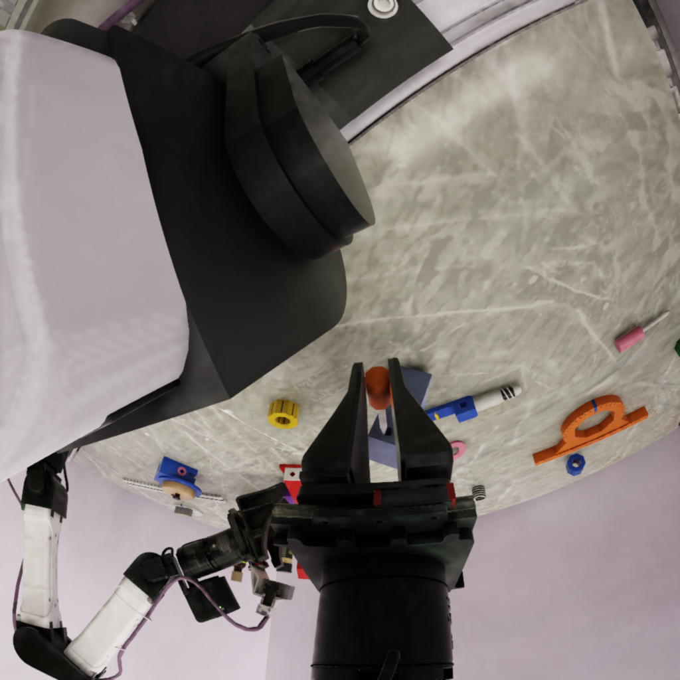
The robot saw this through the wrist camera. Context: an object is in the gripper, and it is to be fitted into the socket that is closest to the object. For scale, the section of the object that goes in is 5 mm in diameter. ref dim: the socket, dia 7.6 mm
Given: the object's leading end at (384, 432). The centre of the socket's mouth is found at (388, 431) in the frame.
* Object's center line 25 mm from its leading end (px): (382, 417)
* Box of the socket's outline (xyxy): [383, 427, 393, 435]
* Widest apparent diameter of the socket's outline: 10 px
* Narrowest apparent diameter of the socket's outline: 9 px
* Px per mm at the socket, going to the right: 1.3
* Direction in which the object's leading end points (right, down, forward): [0.16, 0.65, 0.74]
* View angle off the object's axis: 25.1°
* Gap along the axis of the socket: 3.4 mm
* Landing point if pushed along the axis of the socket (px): (384, 435)
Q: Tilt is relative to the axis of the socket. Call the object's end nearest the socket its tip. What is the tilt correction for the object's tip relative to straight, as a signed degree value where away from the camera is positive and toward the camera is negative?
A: -5.4°
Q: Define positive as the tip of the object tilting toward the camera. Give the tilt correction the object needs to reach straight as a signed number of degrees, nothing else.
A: 5.4
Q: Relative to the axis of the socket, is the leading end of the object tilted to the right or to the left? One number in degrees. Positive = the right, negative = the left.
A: 3.9
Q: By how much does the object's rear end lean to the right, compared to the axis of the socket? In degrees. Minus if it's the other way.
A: -3.9
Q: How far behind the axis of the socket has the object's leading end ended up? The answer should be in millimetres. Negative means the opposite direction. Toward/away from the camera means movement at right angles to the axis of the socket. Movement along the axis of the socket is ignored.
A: -3.4
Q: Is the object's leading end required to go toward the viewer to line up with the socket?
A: No
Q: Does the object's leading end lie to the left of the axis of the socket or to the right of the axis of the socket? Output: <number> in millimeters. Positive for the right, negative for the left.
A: -2.9
